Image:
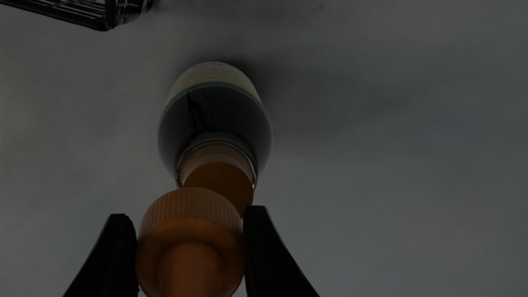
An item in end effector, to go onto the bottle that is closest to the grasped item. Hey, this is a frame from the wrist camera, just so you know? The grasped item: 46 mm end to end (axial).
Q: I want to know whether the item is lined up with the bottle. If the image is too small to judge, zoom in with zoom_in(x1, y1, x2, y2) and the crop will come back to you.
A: zoom_in(90, 47, 340, 297)
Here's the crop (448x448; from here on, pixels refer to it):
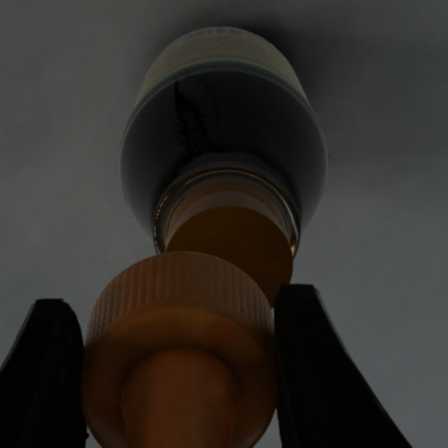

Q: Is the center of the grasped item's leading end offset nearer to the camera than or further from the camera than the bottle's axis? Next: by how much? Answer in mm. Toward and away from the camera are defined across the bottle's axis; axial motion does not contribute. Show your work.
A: Leading end at x=182, y=335, bottle at x=228, y=266
Gap along the axis ≈ 23.6 mm
Pushed straight on, it lands at x=186, y=279
Its miss has a component of 13.2 px further from the camera
Scale that way ≈ 4.73 px/mm
Offset = 13.2 / 4.73 = 2.8 mm
So: 2.8 mm further

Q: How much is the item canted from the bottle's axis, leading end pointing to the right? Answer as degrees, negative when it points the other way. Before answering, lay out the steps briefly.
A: Leading end at x=182, y=335
30 mm back along its center line: x=179, y=436
If it were straight, that would be at x=175, y=435
The difference has a component of 4.4 px to the right
At about 7.32 px/mm, that's 4.4 / 7.32 = 0.6 mm
Its tail end leans asin(0.6 / 30) = 1° that way, so its leading end points to the left
So: -1

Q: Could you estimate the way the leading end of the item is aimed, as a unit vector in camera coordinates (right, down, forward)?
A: [-0.12, -0.30, 0.95]
